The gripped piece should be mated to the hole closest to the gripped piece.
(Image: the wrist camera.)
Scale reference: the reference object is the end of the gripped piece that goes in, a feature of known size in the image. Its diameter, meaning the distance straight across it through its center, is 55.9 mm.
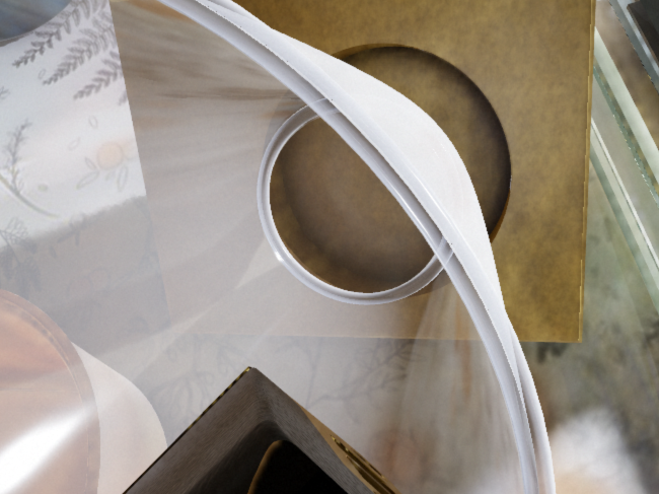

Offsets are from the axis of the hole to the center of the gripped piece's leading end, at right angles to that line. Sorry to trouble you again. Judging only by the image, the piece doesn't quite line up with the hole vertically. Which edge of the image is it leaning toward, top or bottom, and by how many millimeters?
Bottom, 5.4 mm

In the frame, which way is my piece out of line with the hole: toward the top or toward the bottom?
bottom

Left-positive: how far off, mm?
4.8 mm

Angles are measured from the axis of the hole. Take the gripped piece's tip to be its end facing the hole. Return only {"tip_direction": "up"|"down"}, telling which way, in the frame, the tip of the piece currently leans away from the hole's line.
{"tip_direction": "up"}

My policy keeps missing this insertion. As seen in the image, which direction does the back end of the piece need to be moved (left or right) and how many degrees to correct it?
Right, 2 degrees

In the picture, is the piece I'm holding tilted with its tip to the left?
No
